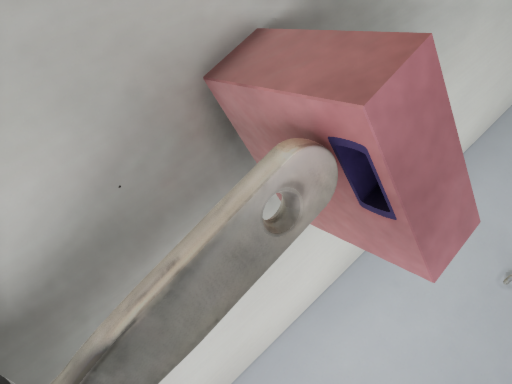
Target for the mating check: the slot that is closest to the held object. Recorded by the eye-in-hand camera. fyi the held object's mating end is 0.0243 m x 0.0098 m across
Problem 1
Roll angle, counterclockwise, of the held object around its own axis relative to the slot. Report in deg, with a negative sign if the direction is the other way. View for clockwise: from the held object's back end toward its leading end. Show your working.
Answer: Across its leading end, its midline runs from (317, 137) to (333, 164)
Matched to the slot, that would run from (317, 137) to (332, 164)
So it's rolled about 1° counterclockwise
Answer: +1
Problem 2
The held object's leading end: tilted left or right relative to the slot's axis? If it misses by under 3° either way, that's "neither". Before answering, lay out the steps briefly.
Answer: Leading end at (325, 151)
50 mm back along its center line: (208, 273)
If it were straight, that would be at (210, 274)
The difference has a component of 2.8 px left
At about 3.61 px/mm, that's 2.8 / 3.61 = 0.8 mm
Its back end leans asin(0.8 / 50) = 1° that way, so its leading end points right
Answer: neither
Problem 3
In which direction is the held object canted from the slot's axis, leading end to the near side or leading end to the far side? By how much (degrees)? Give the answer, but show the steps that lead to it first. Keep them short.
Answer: If it were straight, the held object would be seen about 65° from end-on
It's seen about 70° from end-on
Its back end leans 70 - 65 = 5° to the far side, so its leading end points to the near side
Answer: near side, 5°
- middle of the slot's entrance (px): (363, 179)
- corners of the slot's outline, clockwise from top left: (333, 143), (364, 152), (391, 214), (361, 202)
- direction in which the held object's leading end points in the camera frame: [0.68, -0.70, 0.19]
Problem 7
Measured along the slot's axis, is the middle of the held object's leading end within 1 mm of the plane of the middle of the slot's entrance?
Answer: yes
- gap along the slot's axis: 0.8 mm
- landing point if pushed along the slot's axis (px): (327, 149)
